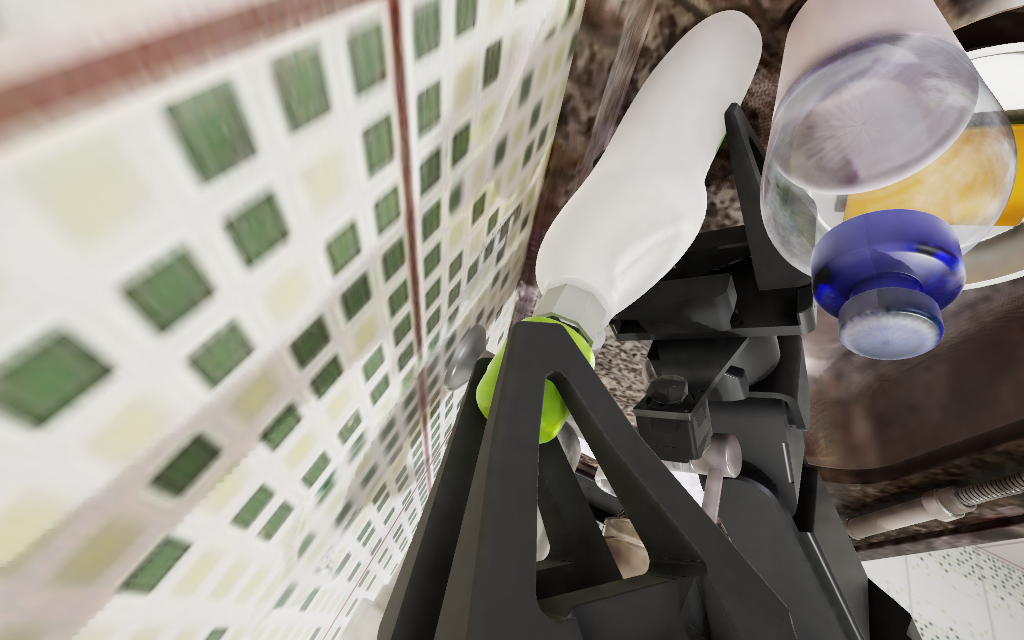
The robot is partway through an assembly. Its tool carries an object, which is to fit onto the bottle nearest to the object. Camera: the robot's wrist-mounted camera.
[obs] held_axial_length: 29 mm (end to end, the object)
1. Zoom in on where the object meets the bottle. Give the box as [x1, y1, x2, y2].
[490, 280, 630, 420]
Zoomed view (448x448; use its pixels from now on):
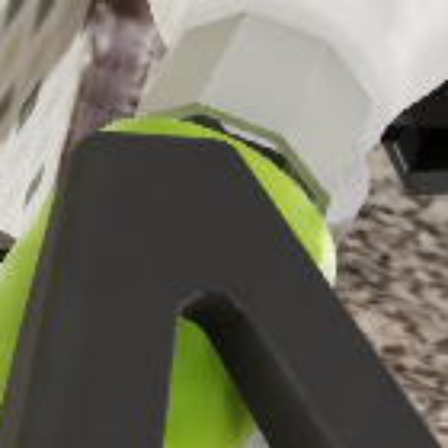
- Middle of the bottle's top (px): (223, 183)
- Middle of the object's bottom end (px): (206, 217)
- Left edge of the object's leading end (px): (86, 147)
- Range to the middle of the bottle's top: 12.6 cm
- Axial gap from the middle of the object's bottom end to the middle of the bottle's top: 3.1 mm
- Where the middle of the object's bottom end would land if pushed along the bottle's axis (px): (218, 193)
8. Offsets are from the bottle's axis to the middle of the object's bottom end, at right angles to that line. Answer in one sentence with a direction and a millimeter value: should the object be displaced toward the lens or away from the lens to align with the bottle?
It should be displaced 1.7 mm toward the lens.
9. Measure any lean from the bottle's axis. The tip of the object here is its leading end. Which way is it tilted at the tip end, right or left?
right
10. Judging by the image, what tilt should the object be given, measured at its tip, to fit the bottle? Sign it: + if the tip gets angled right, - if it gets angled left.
-4°
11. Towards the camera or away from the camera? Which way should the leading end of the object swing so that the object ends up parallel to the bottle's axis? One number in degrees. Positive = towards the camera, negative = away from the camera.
0
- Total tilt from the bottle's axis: 4°
